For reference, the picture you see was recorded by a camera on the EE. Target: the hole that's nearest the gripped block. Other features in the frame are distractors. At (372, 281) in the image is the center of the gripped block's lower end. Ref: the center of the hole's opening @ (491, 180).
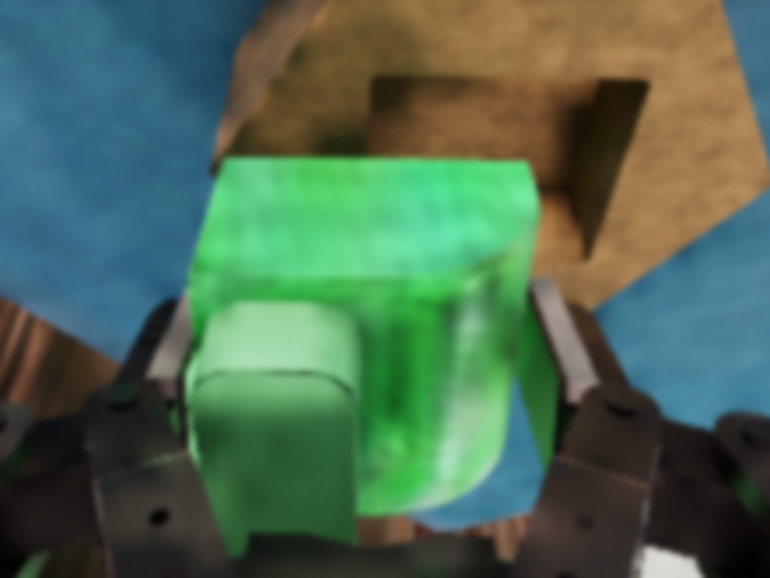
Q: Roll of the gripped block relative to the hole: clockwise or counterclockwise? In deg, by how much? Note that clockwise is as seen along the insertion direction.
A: Counterclockwise, 0.3 degrees
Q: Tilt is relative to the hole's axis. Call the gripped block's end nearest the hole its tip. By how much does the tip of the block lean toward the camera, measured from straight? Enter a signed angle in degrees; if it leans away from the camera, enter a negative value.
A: -12.2°
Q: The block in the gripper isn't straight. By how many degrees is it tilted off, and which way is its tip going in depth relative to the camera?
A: 12.2°, tip away from the camera
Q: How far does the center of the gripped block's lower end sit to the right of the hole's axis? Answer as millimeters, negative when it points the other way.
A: -30
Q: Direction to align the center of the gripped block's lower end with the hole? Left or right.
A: Right
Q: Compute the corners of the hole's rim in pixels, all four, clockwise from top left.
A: (369, 73), (654, 79), (587, 264), (364, 260)
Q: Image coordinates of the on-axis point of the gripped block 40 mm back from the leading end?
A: (371, 441)
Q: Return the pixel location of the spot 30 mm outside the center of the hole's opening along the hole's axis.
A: (506, 281)
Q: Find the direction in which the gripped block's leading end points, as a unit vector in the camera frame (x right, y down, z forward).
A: [0.02, -0.50, 0.87]
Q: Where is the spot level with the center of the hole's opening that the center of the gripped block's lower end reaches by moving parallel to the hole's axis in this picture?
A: (373, 178)
